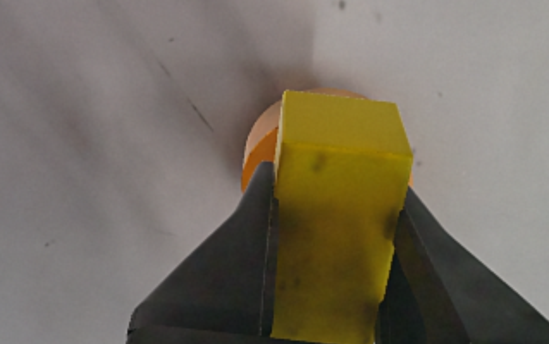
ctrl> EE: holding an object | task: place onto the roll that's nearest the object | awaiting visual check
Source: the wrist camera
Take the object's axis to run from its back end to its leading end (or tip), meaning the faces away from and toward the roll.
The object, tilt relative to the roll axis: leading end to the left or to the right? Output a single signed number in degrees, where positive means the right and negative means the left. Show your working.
Leading end at (325, 190)
20 mm back along its center line: (328, 233)
If it were straight, that would be at (327, 238)
The difference has a component of 1.4 px to the right
At about 4.04 px/mm, that's 1.4 / 4.04 = 0.3 mm
Its back end leans asin(0.3 / 20) = 1° that way, so its leading end points to the left
Final answer: -1
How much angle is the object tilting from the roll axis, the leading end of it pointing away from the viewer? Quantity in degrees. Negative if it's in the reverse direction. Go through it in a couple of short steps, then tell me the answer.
If it were straight, the object would be seen about 36° from end-on
It's seen about 32° from end-on
Its back end leans 36 - 32 = 4° toward the viewer, so its leading end points away from the viewer
Final answer: 4
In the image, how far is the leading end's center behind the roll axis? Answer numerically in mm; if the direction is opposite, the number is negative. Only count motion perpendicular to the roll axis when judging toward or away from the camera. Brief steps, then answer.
Leading end at (325, 190), roll at (326, 187)
Gap along the axis ≈ 14.5 mm
Pushed straight on, it lands at (323, 160)
Its miss has a component of 27.4 px toward the viewer
Scale that way ≈ 2.79 px/mm
Offset = 27.4 / 2.79 = 9.8 mm
Final answer: -9.8
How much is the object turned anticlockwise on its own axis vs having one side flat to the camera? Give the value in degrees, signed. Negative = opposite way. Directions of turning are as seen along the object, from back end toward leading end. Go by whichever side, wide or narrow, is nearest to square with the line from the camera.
-12
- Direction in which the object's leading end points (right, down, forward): [0.03, -0.38, 0.92]
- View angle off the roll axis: 36 deg
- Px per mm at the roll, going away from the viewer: 2.7
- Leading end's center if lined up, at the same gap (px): (327, 218)
